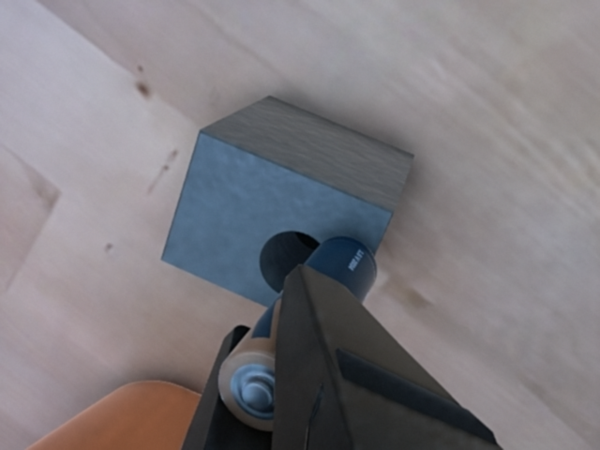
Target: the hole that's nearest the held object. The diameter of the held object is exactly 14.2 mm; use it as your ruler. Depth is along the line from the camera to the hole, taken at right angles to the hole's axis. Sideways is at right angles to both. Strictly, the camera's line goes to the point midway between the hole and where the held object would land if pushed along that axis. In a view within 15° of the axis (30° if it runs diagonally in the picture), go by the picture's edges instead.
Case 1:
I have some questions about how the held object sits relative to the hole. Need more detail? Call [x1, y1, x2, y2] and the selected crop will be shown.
[240, 110, 580, 450]
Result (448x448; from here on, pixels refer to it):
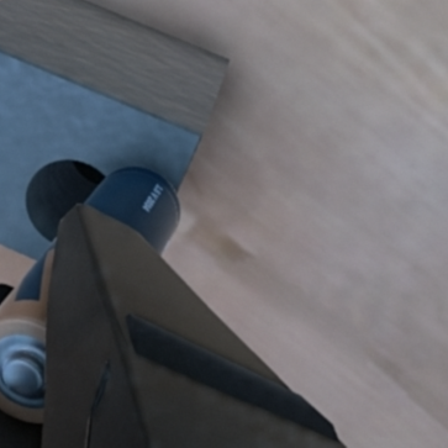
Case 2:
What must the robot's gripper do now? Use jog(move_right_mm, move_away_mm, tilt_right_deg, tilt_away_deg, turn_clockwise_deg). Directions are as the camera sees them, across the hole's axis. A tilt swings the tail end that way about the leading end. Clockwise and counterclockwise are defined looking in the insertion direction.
jog(-9.7, 6.5, 4, -4, 0)
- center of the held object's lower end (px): x=138, y=205
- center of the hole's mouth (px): x=71, y=205
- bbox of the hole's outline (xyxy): [25, 159, 118, 248]
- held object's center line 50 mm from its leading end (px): x=23, y=377
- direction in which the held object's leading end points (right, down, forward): [0.32, -0.33, 0.89]
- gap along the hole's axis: 1.3 mm
